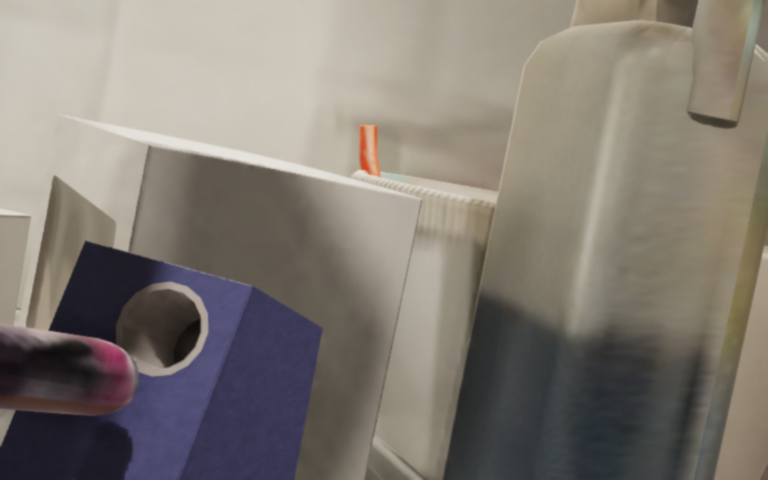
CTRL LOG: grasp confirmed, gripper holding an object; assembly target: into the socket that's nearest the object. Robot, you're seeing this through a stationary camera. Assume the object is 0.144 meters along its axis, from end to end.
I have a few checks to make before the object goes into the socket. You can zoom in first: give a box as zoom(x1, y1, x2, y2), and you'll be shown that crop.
zoom(0, 220, 260, 480)
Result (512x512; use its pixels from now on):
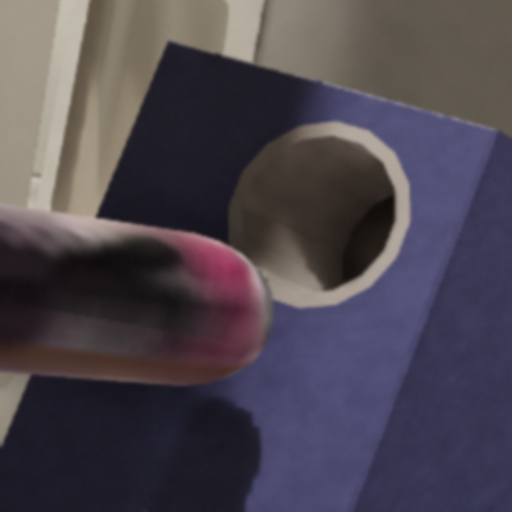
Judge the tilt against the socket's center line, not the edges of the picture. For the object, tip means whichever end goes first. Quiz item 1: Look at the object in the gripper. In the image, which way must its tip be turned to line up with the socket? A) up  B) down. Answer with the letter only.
B
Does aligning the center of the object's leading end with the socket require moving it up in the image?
yes
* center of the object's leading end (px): (219, 312)
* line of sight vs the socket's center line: 38 deg
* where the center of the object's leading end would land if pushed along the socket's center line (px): (288, 341)
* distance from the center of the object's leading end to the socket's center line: 13.0 mm
